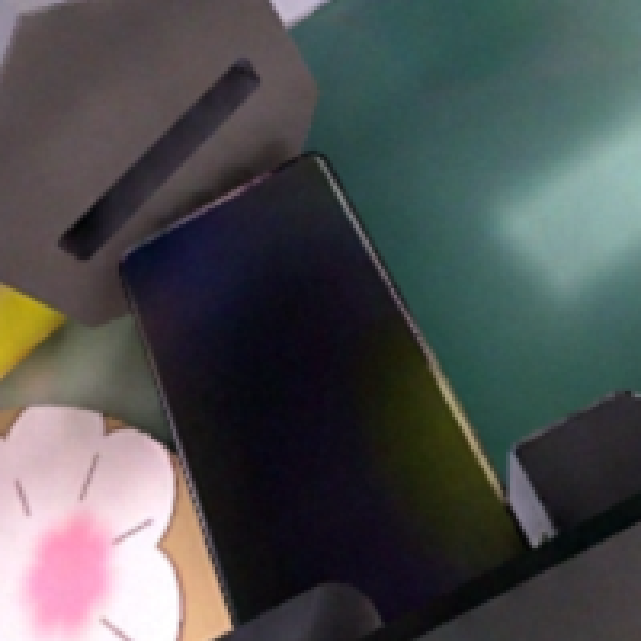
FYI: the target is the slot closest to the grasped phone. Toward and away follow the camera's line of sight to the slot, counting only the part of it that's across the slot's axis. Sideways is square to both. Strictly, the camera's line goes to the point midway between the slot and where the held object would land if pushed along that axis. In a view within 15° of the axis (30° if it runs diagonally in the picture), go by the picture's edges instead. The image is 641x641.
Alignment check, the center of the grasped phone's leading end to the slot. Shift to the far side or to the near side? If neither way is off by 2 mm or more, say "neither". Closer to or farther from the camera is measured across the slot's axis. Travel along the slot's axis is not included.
near side
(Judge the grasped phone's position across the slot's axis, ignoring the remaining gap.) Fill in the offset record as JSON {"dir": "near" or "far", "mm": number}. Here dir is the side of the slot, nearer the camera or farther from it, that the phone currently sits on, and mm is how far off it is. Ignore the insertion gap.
{"dir": "far", "mm": 18.9}
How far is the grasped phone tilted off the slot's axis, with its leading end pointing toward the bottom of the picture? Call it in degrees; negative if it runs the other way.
-22
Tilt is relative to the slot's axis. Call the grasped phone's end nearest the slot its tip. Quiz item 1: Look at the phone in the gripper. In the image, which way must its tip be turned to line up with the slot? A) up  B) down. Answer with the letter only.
B
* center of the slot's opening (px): [164, 158]
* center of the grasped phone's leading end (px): [220, 204]
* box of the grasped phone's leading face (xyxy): [117, 145, 319, 260]
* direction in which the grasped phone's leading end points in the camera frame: [-0.42, -0.78, 0.47]
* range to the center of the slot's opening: 20.2 cm
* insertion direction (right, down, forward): [-0.68, -0.48, 0.55]
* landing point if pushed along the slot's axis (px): [198, 185]
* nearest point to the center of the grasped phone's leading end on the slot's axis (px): [187, 177]
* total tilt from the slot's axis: 23°
